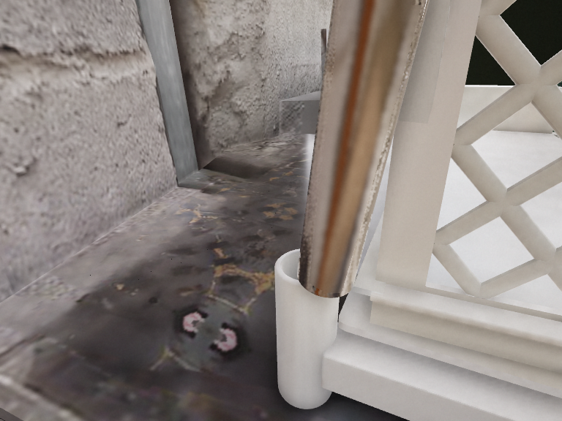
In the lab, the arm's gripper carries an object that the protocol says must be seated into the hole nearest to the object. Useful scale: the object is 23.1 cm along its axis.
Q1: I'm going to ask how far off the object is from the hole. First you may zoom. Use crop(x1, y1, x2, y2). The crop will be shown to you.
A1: crop(160, 91, 490, 421)
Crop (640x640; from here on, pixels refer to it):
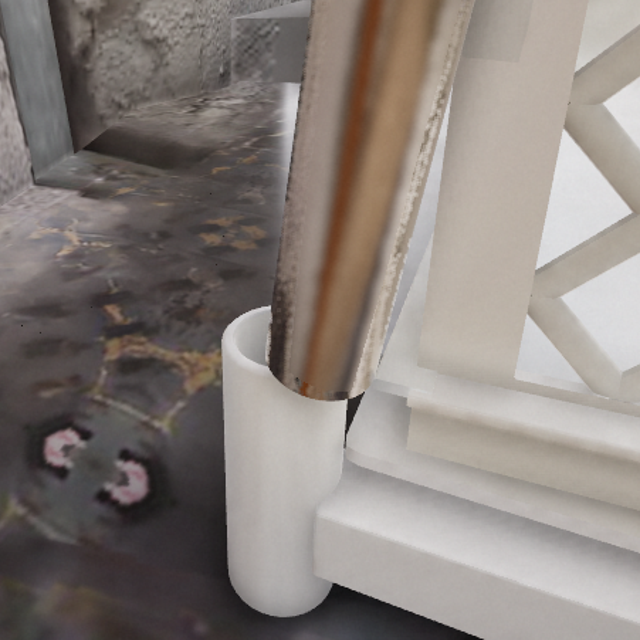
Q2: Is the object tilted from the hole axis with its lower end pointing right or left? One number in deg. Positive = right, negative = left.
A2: -6
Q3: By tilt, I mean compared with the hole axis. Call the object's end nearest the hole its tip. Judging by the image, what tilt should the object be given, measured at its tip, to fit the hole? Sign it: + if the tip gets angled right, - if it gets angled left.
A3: 6°
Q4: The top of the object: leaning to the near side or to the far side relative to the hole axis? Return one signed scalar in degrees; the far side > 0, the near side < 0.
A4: -8
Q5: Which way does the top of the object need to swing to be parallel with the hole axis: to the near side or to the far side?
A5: Far side
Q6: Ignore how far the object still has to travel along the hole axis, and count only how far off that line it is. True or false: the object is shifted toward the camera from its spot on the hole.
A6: True
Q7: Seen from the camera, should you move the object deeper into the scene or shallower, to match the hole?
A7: Deeper
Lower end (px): x=320, y=358
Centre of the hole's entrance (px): x=286, y=336
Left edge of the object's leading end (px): x=265, y=351
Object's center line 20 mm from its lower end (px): x=343, y=241
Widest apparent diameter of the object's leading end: 112 px
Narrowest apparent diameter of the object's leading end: 76 px
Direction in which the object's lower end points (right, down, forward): [-0.07, 0.84, 0.54]
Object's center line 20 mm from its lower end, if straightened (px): x=326, y=229
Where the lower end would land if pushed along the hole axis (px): x=319, y=377
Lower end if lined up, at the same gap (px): x=286, y=319
